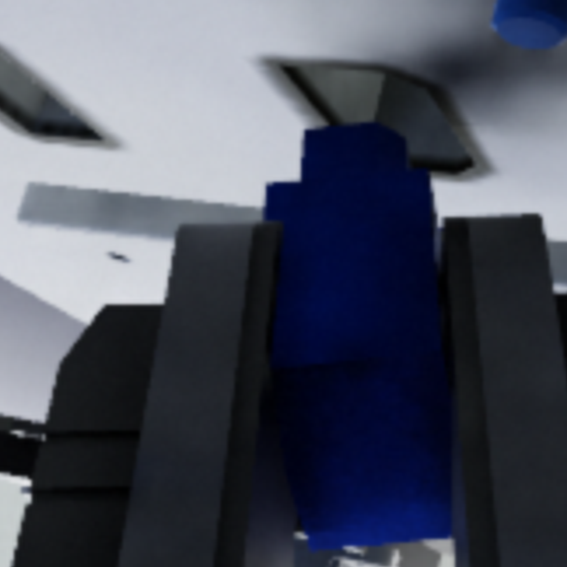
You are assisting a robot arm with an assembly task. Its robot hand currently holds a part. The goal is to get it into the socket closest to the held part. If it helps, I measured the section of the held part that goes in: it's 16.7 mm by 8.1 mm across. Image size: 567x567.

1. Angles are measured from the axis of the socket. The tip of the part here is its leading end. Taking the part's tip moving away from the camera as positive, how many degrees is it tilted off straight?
30°
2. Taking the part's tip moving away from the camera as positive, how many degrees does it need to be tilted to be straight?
-30°
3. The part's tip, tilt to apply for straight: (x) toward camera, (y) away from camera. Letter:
x
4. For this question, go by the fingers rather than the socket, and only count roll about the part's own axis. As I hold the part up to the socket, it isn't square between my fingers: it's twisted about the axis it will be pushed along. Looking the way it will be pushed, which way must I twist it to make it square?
Clockwise
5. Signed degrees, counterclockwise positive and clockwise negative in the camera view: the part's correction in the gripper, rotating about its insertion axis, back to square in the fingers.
-6°
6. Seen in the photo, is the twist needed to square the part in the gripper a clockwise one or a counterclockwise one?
It's a clockwise twist.
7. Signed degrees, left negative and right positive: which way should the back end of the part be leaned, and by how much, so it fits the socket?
-10°
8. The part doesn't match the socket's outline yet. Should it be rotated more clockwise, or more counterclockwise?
It should be rotated more counterclockwise.
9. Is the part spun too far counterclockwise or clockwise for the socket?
Clockwise
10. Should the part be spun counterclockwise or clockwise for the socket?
Counterclockwise
